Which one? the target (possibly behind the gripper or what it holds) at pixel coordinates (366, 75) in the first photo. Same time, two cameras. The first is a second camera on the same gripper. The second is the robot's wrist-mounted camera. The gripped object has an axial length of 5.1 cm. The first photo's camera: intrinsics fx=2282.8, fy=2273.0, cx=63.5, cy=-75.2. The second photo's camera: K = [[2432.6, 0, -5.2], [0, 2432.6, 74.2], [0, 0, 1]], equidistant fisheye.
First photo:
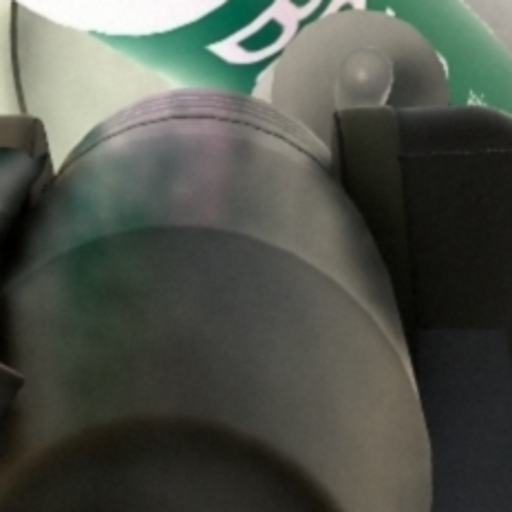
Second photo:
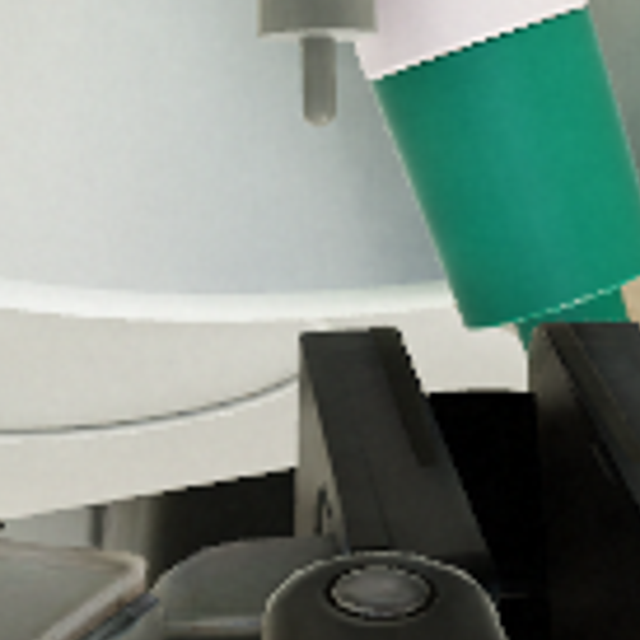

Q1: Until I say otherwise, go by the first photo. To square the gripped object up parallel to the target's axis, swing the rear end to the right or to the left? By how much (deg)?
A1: 0.7° left

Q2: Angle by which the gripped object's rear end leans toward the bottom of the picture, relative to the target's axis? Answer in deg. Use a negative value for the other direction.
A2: -1.9

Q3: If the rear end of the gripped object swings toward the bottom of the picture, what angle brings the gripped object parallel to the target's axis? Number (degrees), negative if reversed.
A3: 1.9

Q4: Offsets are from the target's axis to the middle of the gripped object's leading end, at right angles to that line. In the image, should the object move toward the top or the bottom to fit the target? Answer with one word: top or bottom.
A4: top
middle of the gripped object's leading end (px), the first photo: (201, 248)
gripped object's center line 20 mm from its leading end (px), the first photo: (190, 336)
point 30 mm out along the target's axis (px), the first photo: (404, 149)
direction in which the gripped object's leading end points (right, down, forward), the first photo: [0.08, 0.01, 1.00]
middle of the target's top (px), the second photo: (321, 124)
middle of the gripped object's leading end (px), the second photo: (457, 407)
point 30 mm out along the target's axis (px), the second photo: (352, 524)
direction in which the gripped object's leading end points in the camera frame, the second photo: [-0.02, -0.94, 0.34]
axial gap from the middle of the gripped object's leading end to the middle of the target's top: 23 mm
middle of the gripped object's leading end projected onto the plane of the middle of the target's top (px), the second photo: (428, 99)
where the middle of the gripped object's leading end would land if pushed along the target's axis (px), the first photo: (214, 171)

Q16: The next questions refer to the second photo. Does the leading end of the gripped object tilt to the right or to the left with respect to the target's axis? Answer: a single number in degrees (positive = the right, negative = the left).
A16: 1.1

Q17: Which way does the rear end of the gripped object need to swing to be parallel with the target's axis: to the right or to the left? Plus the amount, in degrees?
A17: 1.1° right
